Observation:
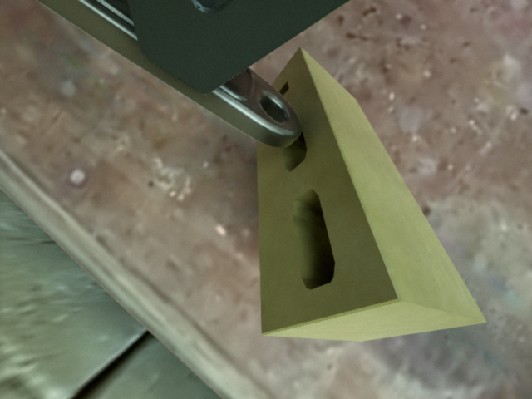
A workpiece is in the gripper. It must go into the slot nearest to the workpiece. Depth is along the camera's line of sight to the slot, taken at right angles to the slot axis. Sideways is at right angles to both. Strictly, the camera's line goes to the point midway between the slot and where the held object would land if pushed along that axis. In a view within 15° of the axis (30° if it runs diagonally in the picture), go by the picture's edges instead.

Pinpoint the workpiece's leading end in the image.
(297, 134)

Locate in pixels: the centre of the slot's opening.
(292, 141)

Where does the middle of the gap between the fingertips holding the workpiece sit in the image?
(196, 47)

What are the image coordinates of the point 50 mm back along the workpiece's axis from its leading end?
(136, 19)

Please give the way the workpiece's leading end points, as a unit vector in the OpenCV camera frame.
[0.80, 0.40, 0.44]

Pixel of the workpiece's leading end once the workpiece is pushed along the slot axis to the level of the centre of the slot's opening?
(302, 138)

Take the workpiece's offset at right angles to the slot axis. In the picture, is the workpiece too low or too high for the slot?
It's too high in the picture.

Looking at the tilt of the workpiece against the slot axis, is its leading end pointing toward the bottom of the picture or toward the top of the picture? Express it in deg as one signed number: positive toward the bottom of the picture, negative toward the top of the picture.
1

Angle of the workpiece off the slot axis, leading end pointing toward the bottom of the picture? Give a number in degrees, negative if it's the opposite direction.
1

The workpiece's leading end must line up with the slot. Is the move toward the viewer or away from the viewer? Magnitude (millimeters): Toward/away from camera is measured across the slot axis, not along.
Away, 5 mm

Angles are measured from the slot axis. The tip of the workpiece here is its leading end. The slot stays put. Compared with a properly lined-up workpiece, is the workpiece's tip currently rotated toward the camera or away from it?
The tip is rotated 4° toward the camera.

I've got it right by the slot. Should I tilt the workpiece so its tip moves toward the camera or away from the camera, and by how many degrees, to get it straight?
Tip away from the camera, 4°
